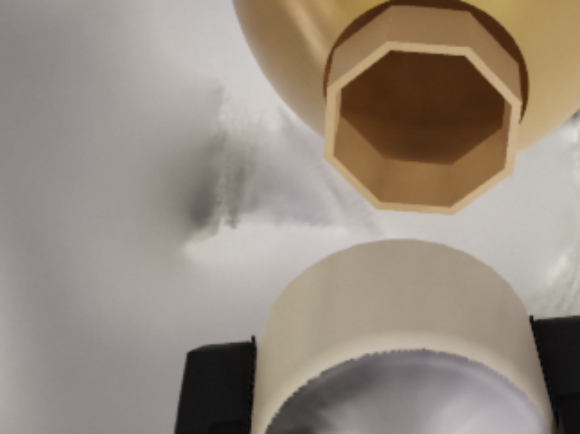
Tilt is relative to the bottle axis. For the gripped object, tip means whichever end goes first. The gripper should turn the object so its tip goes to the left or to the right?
So the tip goes to the right.
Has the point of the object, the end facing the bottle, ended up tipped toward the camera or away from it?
Away from it
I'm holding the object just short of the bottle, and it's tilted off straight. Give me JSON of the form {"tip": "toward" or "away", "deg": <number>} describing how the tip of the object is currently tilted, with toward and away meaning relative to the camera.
{"tip": "away", "deg": 5}
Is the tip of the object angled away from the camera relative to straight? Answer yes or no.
yes
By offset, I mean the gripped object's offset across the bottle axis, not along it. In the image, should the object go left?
No
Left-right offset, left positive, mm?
2 mm
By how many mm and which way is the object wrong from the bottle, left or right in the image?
2 mm left
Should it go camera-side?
Yes.
